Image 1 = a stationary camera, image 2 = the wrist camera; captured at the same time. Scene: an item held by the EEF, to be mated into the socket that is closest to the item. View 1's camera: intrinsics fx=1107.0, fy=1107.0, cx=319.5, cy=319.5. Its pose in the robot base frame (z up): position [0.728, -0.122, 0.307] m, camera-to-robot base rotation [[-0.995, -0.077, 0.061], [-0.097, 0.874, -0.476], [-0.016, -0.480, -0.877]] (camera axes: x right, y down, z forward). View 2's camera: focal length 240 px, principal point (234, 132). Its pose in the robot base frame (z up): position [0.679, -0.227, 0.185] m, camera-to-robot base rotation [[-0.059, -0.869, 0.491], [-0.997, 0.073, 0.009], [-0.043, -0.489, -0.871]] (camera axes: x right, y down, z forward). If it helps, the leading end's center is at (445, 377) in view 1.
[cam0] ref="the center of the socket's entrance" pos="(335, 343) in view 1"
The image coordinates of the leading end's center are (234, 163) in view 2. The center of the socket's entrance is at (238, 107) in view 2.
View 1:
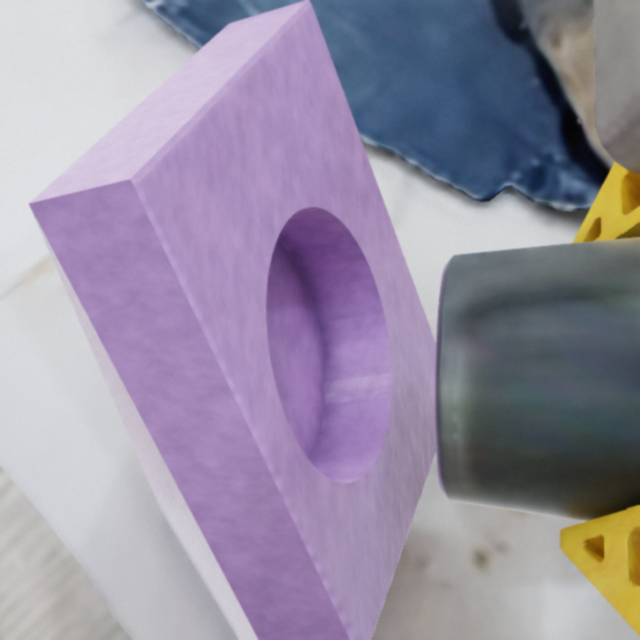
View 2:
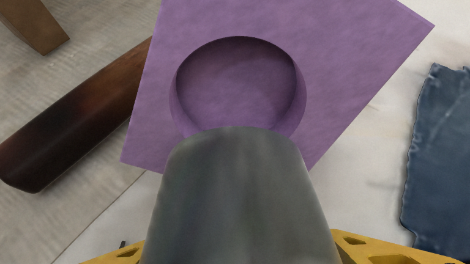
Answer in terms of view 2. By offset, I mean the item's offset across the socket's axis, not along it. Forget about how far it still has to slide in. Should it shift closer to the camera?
Yes
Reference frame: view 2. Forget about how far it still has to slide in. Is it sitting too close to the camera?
No
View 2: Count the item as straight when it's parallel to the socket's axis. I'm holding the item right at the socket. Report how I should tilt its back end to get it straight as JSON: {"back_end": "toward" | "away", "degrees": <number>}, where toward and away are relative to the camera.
{"back_end": "toward", "degrees": 17}
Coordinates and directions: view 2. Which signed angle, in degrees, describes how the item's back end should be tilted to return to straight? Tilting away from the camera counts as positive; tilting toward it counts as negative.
-17°
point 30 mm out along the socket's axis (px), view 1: (471, 323)
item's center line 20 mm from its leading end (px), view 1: (541, 379)
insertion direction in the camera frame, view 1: [-0.89, 0.14, 0.44]
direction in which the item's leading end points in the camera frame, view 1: [-0.98, -0.01, 0.19]
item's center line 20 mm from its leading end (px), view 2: (236, 214)
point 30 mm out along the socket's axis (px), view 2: (242, 152)
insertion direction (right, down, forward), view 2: [-0.03, -0.57, 0.82]
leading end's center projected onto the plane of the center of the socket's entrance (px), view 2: (233, 136)
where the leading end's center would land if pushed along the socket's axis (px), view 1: (364, 387)
